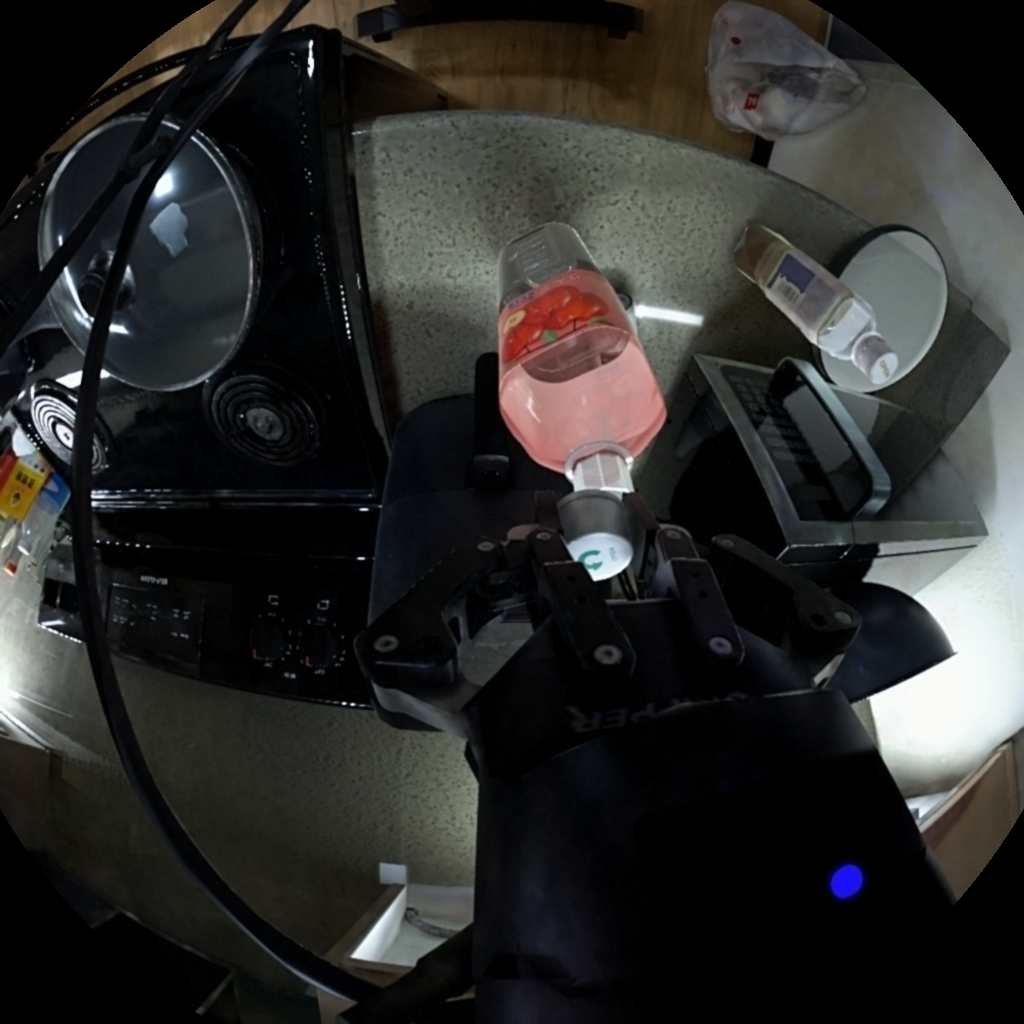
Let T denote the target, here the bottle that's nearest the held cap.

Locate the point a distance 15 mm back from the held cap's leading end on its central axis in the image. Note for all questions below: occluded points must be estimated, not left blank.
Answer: (593, 542)

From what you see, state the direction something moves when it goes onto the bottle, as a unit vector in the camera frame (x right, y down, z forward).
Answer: [-0.02, -0.81, 0.58]

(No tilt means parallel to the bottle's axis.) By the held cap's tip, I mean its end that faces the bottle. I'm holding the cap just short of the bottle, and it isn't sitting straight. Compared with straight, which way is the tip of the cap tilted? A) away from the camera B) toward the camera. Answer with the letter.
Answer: A

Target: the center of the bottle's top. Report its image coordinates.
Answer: (606, 505)

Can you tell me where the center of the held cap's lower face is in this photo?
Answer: (588, 515)

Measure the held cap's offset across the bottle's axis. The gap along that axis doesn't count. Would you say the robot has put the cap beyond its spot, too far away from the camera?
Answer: No

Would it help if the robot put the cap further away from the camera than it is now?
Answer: Yes

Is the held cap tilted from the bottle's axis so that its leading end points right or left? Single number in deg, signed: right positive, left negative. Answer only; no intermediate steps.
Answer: -1

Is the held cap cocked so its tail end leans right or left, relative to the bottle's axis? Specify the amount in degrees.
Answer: 1° right

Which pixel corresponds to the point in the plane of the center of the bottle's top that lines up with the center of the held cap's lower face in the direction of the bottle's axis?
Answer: (586, 504)

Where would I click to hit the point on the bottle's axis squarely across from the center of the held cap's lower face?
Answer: (608, 516)
